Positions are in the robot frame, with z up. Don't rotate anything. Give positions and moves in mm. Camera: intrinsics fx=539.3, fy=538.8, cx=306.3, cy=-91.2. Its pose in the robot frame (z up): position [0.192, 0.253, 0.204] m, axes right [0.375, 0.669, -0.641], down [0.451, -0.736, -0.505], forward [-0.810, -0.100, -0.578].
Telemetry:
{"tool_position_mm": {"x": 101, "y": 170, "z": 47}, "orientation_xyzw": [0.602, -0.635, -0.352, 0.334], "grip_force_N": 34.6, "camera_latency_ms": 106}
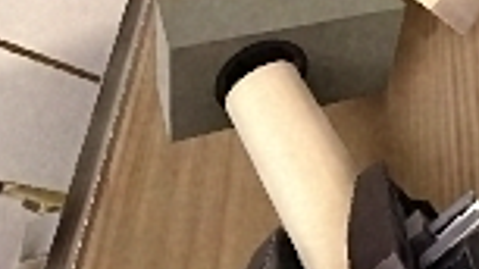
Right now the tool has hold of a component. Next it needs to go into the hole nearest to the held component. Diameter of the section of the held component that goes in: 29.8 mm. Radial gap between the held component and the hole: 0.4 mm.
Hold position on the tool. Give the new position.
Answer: {"x": 101, "y": 170, "z": 47}
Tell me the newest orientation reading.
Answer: [0.602, -0.635, -0.352, 0.334]
